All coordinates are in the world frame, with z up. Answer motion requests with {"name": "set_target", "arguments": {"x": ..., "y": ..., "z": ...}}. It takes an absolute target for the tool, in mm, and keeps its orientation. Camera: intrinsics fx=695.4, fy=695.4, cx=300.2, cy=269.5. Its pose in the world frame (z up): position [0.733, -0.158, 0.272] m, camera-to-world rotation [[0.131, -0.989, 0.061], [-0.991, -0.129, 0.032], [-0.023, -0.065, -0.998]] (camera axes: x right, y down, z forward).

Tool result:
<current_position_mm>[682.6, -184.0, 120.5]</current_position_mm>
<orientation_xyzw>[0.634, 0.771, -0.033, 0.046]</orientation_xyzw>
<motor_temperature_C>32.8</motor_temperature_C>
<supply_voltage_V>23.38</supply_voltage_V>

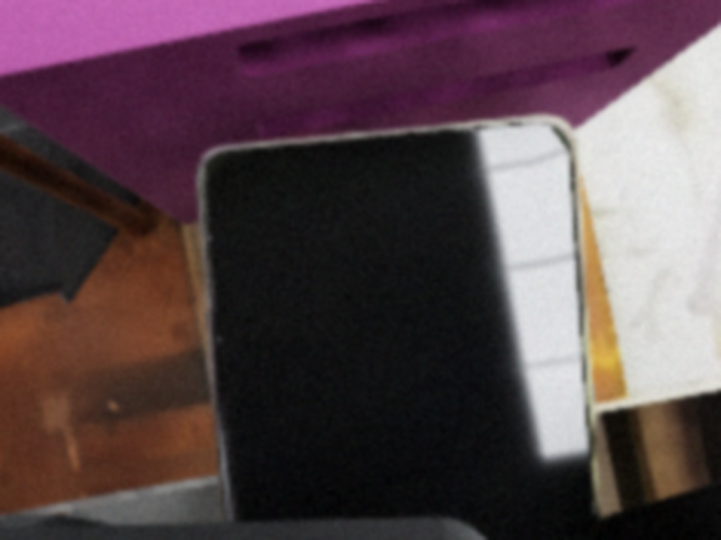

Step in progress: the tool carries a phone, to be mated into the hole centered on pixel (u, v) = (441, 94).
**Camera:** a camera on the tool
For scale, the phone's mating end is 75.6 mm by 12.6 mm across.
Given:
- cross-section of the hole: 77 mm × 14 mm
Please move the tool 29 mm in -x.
{"name": "set_target", "arguments": {"x": 653.6, "y": -184.0, "z": 120.5}}
